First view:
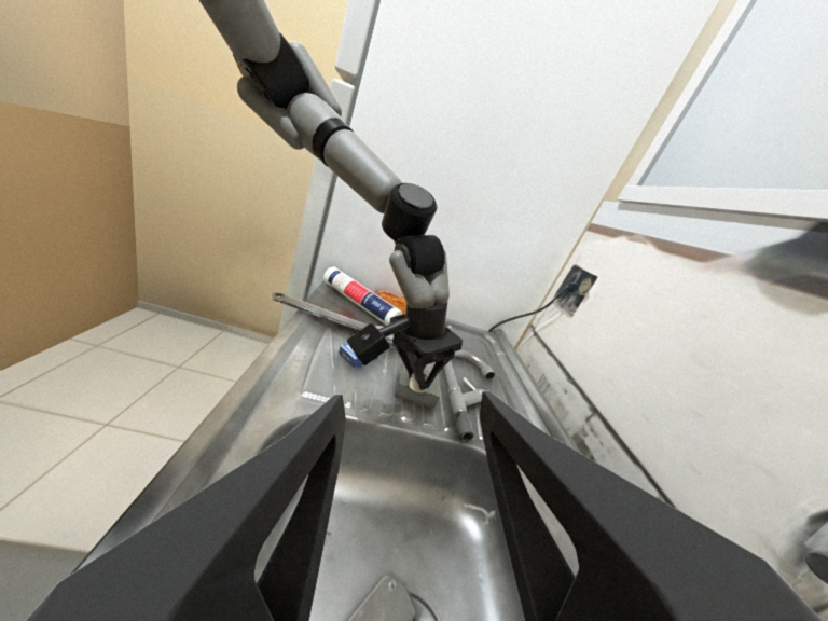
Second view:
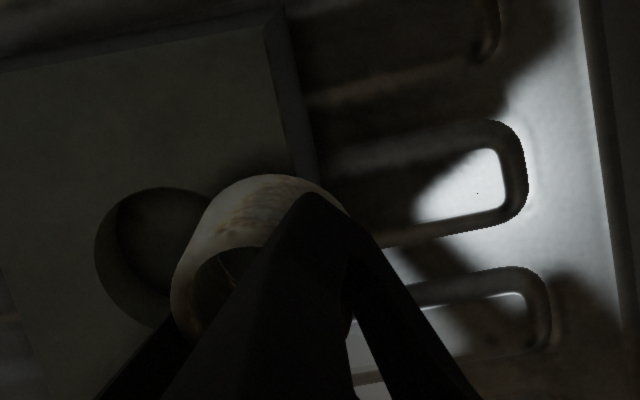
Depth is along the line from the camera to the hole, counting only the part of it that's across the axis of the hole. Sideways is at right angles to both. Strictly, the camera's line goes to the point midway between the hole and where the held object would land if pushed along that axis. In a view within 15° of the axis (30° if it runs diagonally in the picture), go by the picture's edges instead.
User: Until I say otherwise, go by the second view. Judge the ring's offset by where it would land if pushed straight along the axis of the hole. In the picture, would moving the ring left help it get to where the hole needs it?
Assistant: Yes
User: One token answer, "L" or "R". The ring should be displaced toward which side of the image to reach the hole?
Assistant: L
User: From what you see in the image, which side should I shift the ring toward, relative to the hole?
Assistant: The left
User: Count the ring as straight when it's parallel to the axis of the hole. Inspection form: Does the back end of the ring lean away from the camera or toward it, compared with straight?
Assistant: The back end leans 6° away from the camera.
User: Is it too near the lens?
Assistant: Yes
